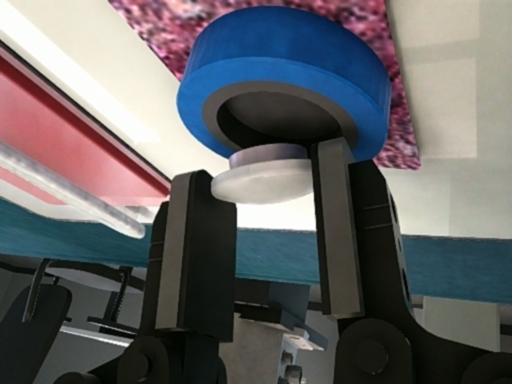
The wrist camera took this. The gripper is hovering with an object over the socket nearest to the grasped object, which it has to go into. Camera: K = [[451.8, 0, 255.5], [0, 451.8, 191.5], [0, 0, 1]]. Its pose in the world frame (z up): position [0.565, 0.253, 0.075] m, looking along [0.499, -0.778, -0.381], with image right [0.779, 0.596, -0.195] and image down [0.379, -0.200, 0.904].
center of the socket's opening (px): (278, 130)
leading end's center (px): (267, 156)
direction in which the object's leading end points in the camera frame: [-0.12, -0.97, 0.20]
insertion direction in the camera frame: [0.20, -0.90, 0.38]
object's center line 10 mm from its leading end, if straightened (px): (259, 192)

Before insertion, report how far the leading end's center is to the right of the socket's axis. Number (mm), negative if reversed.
-1.3

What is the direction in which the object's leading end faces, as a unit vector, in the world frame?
[-0.36, -0.03, -0.93]

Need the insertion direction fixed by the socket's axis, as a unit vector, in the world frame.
[0.00, 0.00, -1.00]

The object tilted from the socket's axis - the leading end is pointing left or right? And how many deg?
19° left

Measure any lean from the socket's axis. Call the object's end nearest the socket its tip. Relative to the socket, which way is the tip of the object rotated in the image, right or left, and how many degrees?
Left, 19 degrees

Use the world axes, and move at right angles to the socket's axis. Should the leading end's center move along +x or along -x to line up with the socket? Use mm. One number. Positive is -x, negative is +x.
1.8

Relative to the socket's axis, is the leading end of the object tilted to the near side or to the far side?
near side

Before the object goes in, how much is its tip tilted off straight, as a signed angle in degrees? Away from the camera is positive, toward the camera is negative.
-11°

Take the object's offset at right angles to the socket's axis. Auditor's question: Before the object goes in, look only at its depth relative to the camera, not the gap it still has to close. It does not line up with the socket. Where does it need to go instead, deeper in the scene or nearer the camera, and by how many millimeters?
Nearer the camera, 5.3 mm
